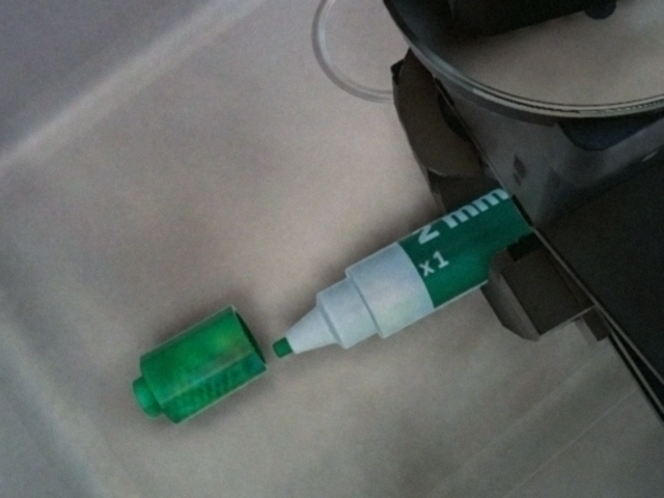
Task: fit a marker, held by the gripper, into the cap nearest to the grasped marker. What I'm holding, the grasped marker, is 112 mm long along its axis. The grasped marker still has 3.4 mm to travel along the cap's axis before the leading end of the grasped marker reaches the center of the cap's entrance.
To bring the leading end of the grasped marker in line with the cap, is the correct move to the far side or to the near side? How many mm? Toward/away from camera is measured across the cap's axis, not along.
Unclear from this view: probably between 5 mm to the near side and 7 mm to the far side. I'd look again from closer, or from another side.
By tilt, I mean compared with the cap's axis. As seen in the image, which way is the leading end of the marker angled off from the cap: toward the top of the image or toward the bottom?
top
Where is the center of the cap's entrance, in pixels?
[250, 337]
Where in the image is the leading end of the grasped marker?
[275, 351]
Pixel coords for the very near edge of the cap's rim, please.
[247, 338]
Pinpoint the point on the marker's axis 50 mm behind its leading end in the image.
[474, 244]
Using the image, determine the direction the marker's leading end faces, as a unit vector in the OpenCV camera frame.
[-0.88, 0.47, -0.06]
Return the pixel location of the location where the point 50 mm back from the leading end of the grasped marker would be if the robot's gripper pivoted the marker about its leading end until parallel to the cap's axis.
[470, 236]
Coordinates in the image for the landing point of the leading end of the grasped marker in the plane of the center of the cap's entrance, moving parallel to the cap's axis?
[261, 359]
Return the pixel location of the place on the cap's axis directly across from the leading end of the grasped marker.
[264, 329]
